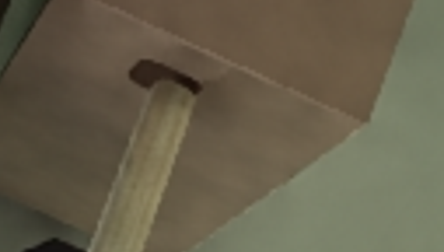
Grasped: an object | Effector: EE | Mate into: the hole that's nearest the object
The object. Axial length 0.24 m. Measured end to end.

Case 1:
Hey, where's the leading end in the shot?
[171, 97]

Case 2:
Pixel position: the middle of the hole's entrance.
[164, 81]

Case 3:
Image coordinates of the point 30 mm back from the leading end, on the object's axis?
[127, 217]

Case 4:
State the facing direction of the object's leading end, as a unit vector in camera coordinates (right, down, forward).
[0.32, -0.76, 0.56]

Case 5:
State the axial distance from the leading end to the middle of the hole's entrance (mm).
3.9 mm

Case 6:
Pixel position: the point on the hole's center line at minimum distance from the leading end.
[156, 100]

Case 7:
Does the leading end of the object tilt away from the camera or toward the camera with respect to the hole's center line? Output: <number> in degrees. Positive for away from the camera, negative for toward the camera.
24

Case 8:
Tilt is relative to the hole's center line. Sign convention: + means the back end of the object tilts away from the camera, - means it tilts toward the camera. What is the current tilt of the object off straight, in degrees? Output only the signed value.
-24

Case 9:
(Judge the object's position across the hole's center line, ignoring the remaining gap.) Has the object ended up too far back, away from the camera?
No

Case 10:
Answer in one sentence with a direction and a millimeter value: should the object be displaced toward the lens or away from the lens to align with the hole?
It should be displaced 3.6 mm away from the lens.

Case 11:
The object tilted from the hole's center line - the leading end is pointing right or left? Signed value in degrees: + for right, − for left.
-1

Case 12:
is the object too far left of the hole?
no
